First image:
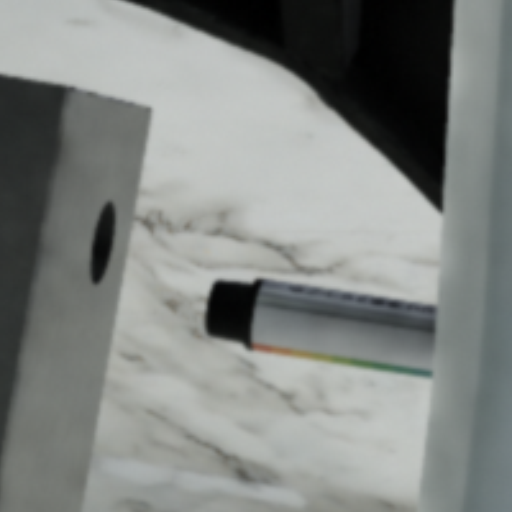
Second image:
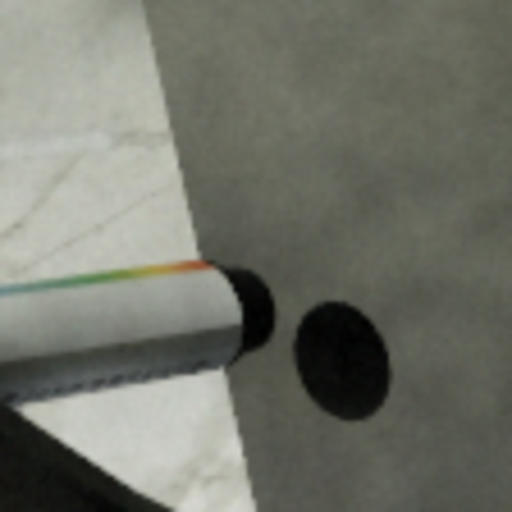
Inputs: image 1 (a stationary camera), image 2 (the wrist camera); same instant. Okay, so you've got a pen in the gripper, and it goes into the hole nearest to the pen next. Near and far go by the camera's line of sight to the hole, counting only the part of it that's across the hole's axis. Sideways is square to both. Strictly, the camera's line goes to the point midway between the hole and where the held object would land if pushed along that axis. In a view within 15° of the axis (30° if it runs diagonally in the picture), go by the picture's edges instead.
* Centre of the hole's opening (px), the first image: (103, 242)
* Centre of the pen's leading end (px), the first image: (211, 307)
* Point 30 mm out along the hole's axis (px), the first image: (293, 277)
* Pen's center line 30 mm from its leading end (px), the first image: (405, 338)
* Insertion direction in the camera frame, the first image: [-0.95, -0.17, 0.24]
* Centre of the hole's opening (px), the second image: (341, 360)
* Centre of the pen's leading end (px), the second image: (244, 307)
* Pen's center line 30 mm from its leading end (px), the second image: (52, 337)
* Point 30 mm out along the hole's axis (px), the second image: (169, 386)
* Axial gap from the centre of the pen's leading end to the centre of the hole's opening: 19 mm
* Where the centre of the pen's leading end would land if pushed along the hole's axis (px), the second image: (349, 296)
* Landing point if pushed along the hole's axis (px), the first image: (90, 285)
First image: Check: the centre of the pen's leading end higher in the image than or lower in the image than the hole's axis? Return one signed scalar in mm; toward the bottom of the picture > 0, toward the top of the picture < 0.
+7
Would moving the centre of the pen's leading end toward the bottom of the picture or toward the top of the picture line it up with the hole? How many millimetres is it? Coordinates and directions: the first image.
Up, 7 mm
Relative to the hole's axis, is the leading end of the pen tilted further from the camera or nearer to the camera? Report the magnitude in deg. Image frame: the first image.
0°
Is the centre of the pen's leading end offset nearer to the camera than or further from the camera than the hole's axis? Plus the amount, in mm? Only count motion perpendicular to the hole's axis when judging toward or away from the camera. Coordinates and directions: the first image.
Nearer, 3 mm
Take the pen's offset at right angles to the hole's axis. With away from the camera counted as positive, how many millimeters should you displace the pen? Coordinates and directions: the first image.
3 mm
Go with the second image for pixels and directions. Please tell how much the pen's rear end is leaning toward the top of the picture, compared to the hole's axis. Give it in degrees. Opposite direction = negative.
-1
